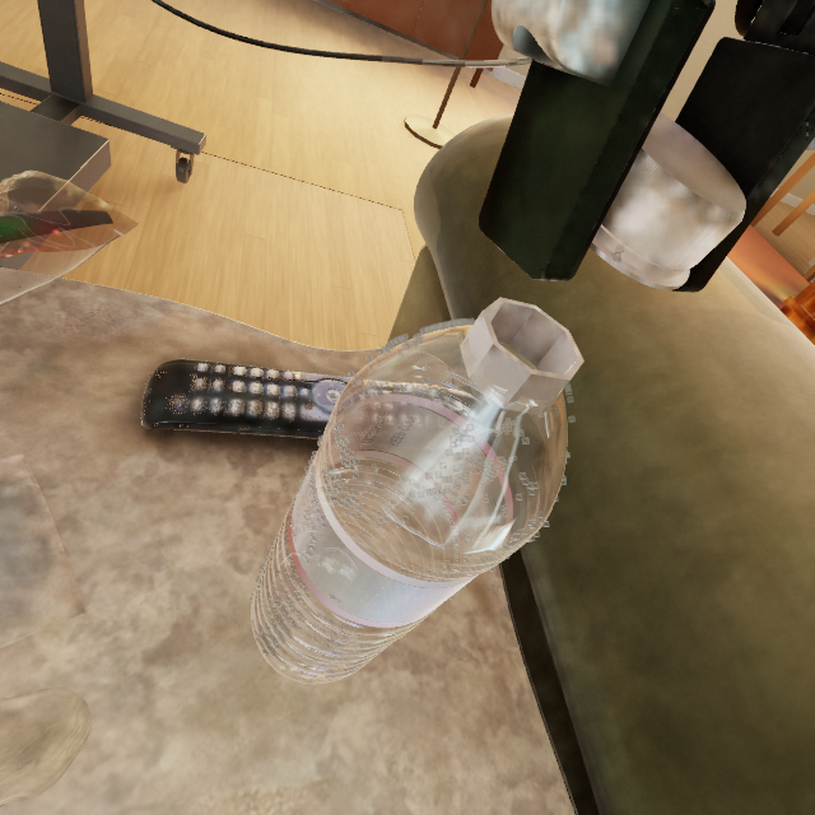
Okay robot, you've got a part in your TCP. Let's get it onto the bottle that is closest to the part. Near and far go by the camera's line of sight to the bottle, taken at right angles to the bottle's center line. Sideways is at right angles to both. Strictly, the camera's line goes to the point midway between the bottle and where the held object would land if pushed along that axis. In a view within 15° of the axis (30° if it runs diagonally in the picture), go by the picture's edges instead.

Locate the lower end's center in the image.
(618, 225)
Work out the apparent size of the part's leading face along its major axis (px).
172
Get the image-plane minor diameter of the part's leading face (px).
67
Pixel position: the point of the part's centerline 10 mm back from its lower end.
(664, 177)
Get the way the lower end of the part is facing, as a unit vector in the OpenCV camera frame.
[-0.42, 0.51, 0.75]
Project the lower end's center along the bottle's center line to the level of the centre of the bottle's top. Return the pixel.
(534, 335)
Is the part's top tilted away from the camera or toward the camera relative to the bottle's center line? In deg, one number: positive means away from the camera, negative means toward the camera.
-4
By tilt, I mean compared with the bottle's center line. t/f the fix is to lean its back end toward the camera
false
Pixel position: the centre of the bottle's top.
(533, 336)
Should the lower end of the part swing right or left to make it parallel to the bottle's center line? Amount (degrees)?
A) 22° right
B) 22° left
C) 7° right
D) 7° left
C
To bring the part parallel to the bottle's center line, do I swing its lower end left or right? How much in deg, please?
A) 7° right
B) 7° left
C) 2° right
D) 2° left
A
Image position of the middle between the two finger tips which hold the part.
(590, 262)
